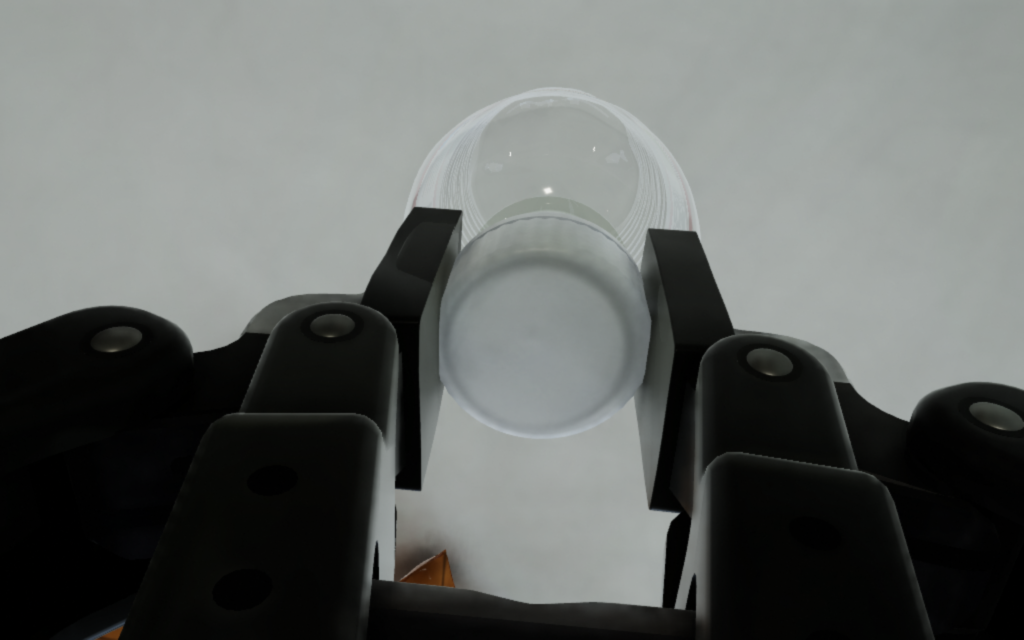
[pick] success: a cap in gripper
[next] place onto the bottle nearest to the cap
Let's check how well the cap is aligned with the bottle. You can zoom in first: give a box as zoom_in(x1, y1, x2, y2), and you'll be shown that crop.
zoom_in(410, 110, 760, 460)
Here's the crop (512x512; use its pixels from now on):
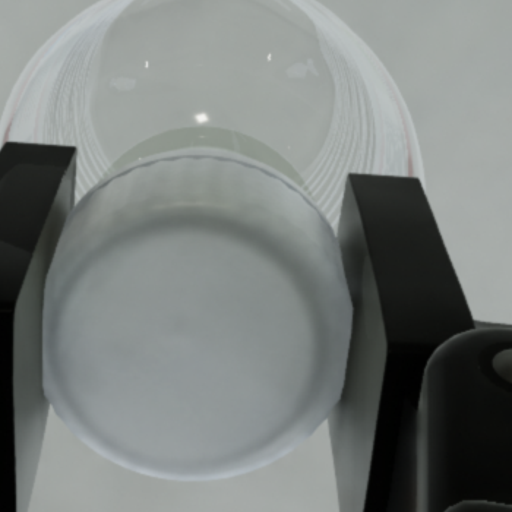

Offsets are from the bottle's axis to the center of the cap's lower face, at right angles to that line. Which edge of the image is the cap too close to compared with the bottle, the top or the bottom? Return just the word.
top

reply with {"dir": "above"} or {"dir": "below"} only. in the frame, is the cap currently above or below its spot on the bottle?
{"dir": "above"}

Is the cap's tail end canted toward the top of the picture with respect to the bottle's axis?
no

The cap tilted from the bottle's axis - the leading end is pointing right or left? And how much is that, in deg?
0°

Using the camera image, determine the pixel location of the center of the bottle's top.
(200, 249)

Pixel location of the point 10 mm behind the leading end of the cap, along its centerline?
(193, 328)

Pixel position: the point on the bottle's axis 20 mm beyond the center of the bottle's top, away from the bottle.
(197, 293)

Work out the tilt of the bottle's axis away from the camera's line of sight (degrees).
13°

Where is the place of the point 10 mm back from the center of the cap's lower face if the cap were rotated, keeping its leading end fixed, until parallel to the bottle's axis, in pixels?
(193, 318)

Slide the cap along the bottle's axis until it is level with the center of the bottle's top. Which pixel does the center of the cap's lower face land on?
(200, 224)
